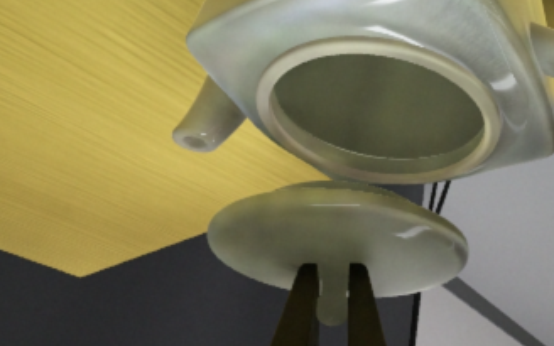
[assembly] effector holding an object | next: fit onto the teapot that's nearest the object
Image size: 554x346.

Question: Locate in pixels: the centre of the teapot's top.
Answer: (375, 126)

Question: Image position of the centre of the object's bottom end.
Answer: (340, 219)

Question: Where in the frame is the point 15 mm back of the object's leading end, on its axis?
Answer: (335, 283)

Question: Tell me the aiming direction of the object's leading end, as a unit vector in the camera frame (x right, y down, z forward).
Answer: [0.07, -0.86, 0.50]

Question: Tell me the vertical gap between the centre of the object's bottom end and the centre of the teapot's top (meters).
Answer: 0.009

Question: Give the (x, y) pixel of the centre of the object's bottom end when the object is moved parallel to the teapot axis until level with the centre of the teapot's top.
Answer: (347, 184)

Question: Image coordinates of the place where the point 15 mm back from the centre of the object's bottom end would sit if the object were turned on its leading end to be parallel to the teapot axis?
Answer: (328, 282)

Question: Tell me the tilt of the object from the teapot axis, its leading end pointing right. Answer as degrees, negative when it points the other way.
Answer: -5.4

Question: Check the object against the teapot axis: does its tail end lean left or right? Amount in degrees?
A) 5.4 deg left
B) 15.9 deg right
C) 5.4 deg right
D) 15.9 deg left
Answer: C

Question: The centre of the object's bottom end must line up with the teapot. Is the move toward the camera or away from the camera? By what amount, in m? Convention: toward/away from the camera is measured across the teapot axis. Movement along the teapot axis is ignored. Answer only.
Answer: 0.027 m toward

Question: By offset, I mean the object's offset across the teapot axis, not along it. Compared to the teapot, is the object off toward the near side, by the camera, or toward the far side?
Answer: Toward the far side, 27 mm.
